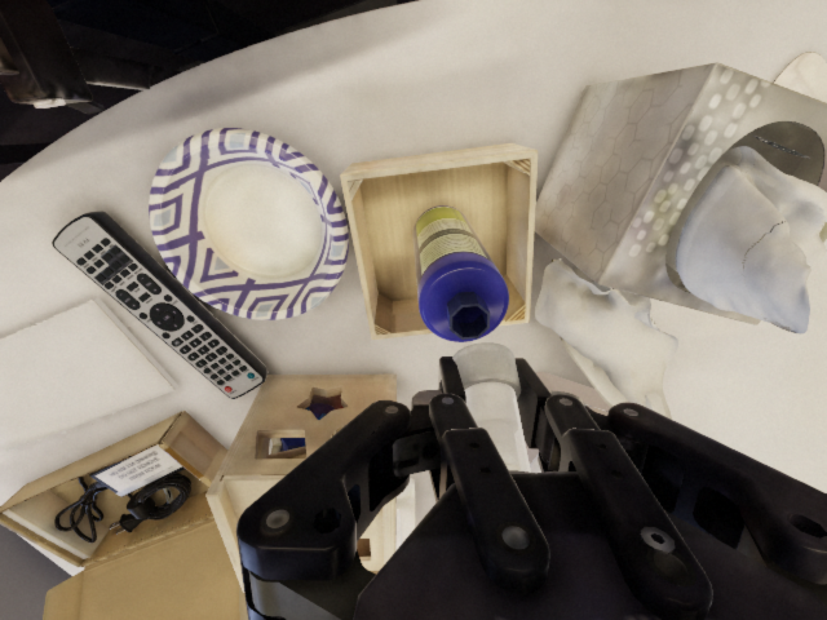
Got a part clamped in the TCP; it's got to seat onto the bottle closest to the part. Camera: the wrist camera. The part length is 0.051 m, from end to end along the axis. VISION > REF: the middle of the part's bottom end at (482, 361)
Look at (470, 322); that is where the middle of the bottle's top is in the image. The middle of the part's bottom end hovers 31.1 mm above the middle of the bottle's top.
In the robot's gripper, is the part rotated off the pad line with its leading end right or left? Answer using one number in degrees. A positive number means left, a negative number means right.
0
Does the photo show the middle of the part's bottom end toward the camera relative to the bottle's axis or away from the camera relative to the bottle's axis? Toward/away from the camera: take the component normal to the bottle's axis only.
Away
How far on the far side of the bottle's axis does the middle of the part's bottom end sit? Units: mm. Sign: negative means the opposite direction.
2.1
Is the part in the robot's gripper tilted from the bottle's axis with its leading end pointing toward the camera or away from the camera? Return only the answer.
Toward
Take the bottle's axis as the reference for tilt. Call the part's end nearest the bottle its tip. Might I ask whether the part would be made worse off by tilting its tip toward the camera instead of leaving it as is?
Yes
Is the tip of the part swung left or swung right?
It's swung right.
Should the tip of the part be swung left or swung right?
It should be swung left.
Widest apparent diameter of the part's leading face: 64 px
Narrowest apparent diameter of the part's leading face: 36 px
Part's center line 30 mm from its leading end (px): (491, 426)
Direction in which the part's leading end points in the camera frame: [0.00, -0.74, 0.68]
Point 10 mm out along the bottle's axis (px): (473, 332)
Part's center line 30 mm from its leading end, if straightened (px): (498, 409)
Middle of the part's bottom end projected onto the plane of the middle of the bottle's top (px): (470, 325)
